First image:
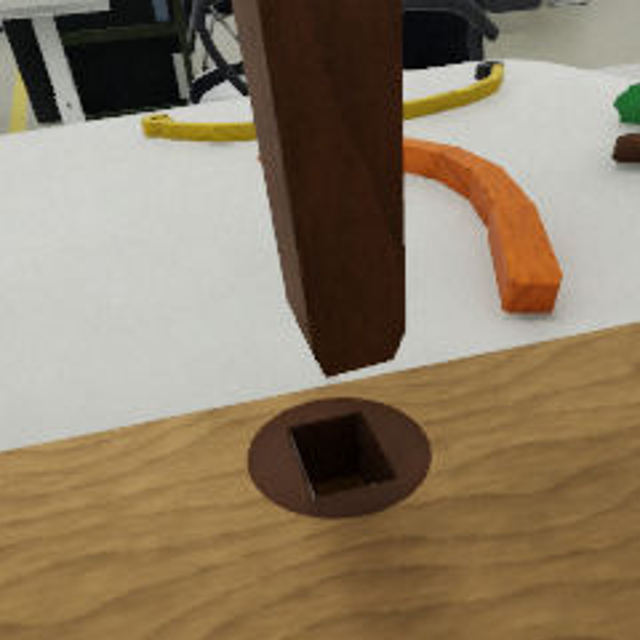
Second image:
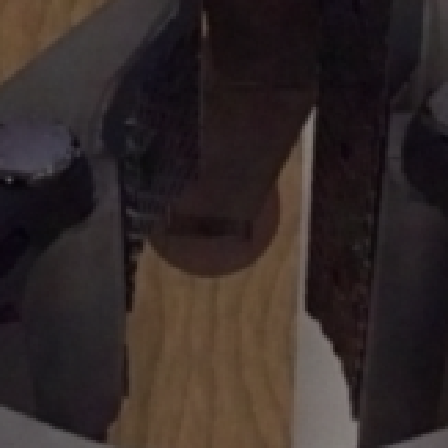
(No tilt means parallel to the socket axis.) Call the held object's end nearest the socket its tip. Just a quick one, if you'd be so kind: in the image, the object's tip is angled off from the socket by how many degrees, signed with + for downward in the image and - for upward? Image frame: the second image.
+4°

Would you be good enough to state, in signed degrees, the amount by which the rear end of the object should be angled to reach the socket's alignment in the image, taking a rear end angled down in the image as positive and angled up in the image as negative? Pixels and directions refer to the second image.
+4°

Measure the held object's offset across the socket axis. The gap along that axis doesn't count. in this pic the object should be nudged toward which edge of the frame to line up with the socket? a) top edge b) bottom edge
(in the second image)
a

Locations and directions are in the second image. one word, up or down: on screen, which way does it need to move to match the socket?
up

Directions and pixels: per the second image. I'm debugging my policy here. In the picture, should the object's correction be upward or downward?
Upward
